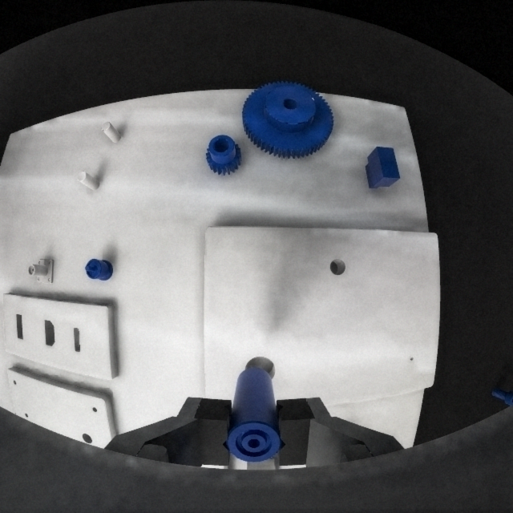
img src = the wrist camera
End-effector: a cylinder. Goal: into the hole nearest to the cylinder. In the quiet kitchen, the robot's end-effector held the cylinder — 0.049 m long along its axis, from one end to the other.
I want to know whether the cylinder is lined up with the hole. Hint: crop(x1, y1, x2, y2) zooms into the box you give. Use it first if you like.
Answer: crop(180, 300, 340, 460)
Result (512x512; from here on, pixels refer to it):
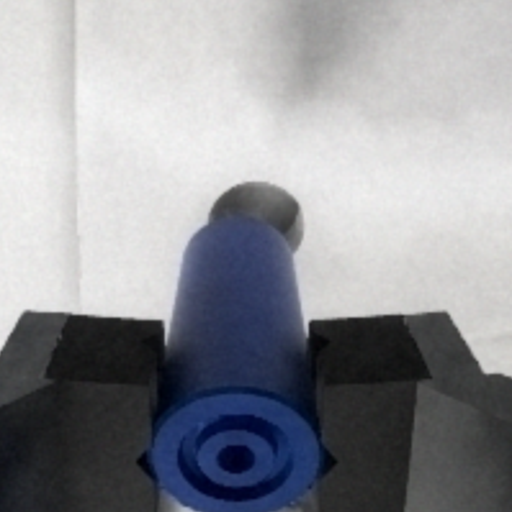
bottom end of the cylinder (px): (237, 265)
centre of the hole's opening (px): (256, 226)
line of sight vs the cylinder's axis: 22 degrees
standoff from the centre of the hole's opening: 0.026 m
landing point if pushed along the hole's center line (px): (237, 212)
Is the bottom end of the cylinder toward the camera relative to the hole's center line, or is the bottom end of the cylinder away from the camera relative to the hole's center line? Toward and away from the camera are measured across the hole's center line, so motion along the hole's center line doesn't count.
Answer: toward
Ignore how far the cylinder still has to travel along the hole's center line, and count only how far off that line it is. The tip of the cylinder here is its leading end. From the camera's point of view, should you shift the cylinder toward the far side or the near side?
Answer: The far side
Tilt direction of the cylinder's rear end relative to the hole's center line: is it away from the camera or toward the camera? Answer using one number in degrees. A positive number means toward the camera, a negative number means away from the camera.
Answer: -1
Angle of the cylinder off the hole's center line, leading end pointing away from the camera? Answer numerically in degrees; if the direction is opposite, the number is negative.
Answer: -1
